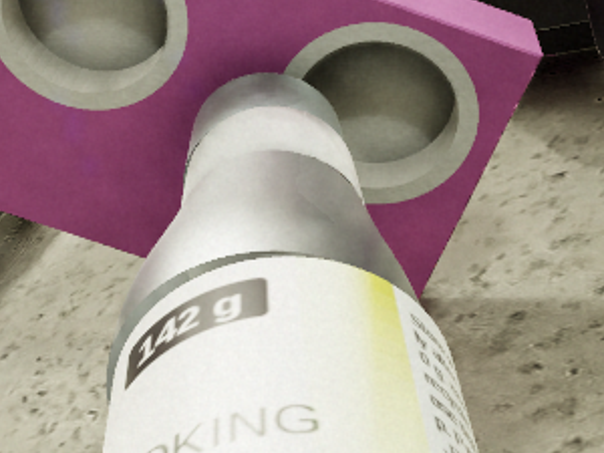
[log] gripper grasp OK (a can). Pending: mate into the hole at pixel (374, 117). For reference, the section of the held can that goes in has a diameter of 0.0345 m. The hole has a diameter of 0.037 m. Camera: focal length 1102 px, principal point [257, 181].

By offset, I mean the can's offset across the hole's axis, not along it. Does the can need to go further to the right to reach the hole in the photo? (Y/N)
Y

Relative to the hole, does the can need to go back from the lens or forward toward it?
Forward toward the lens, 7 mm.

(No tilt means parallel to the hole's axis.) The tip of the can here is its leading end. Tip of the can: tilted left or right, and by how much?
Left by 7°
